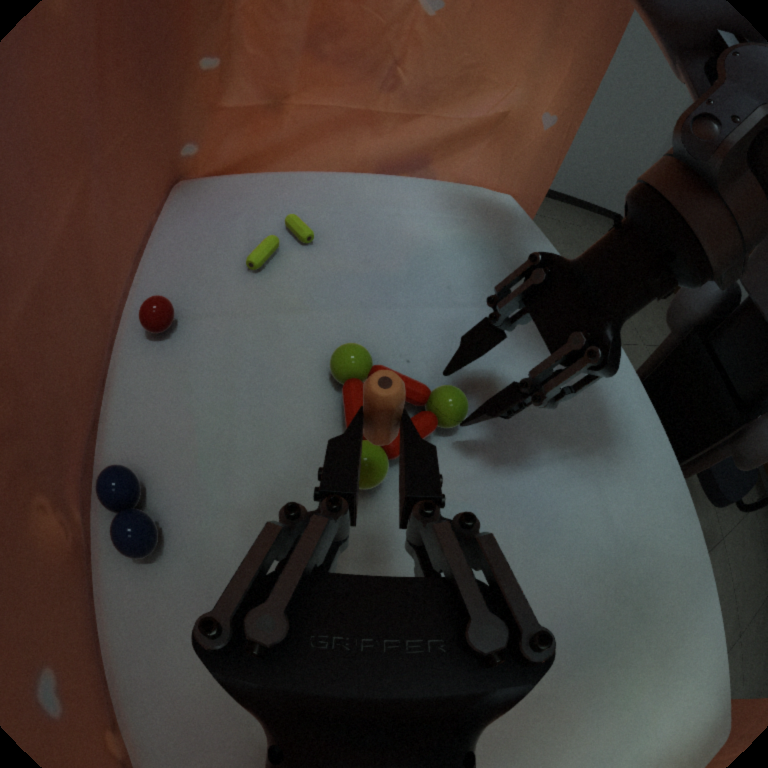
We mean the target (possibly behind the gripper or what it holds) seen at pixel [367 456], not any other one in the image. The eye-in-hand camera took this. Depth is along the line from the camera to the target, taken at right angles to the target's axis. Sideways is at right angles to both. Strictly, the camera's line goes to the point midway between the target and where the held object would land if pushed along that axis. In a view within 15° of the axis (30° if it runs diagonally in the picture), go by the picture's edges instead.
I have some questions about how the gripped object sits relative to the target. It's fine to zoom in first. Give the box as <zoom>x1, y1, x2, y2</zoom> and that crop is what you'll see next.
<zoom>320, 400, 420, 500</zoom>
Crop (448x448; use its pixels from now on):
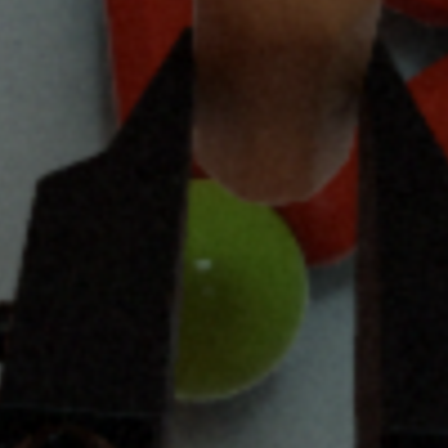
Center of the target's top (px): (212, 251)
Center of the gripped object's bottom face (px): (261, 234)
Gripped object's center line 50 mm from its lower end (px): (277, 61)
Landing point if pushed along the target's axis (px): (236, 283)
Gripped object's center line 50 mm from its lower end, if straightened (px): (345, 65)
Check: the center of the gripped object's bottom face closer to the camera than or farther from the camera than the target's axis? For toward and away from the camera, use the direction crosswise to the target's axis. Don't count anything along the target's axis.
Closer
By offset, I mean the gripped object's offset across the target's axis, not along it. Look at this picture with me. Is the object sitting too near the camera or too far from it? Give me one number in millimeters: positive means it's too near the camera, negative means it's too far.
+3.0 mm
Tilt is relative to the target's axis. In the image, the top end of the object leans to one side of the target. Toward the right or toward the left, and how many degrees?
Toward the left, 8°
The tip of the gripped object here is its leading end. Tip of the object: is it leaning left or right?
Right.
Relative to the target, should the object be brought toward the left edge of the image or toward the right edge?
It should be brought toward the left edge.
